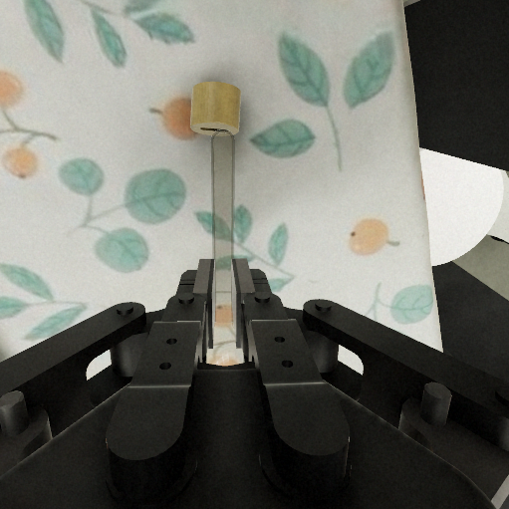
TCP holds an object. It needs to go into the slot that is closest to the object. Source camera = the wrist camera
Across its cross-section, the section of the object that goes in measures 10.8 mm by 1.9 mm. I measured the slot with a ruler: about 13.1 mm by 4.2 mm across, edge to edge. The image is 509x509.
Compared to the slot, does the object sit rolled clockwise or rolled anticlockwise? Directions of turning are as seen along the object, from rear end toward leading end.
anticlockwise
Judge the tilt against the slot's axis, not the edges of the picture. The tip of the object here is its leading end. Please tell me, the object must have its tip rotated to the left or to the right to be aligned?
To the right.
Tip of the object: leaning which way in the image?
Left
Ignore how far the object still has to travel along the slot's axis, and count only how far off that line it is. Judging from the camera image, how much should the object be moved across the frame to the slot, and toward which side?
3.7 mm toward the left
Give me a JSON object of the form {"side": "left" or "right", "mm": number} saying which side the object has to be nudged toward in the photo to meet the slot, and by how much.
{"side": "left", "mm": 3.7}
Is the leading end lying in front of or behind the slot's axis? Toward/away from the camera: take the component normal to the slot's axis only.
in front
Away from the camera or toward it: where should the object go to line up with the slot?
Away from it
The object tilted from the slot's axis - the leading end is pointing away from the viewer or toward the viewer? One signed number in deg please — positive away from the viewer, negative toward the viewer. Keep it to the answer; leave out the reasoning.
1.4
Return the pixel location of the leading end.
x=222, y=129
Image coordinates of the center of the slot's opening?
x=214, y=129
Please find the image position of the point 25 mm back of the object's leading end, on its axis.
x=223, y=185
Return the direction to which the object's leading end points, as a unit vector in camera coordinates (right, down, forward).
[-0.01, -1.00, 0.00]
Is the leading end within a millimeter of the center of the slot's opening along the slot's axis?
yes
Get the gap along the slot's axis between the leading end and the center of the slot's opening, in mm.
0.7
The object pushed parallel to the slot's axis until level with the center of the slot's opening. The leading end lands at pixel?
x=222, y=127
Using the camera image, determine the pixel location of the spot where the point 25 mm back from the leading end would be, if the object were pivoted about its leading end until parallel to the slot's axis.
x=219, y=185
